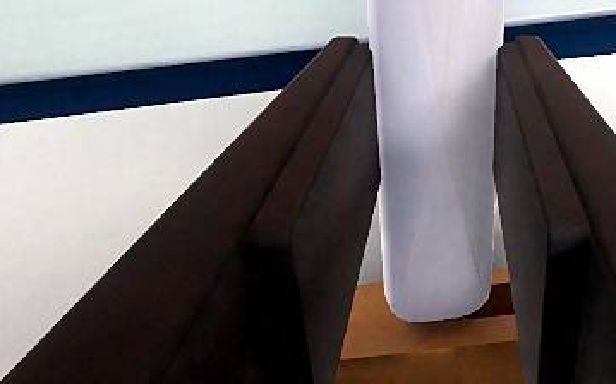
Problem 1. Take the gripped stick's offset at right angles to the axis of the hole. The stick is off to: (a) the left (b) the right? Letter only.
a
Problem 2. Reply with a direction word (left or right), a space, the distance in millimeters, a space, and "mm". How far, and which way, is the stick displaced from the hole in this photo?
left 15.0 mm
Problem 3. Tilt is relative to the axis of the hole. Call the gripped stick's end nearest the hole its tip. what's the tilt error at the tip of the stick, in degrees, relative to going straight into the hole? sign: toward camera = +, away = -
-12°
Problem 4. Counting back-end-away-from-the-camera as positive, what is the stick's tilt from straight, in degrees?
-12 degrees
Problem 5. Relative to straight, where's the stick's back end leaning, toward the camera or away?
It's leaning toward the camera.
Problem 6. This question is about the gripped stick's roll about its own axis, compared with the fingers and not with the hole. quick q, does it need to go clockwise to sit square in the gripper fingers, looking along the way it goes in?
yes
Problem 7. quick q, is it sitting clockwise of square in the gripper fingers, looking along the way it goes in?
no
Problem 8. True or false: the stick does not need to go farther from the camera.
False
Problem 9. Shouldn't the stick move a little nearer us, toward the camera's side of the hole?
No
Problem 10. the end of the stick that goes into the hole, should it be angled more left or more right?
right
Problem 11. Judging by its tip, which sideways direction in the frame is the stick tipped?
Left
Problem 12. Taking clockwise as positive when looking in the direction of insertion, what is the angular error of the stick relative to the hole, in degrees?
-8°
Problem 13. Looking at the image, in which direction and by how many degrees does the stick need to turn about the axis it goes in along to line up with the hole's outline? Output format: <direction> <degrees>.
clockwise 8
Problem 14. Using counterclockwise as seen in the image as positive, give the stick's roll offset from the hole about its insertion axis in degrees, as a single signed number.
8
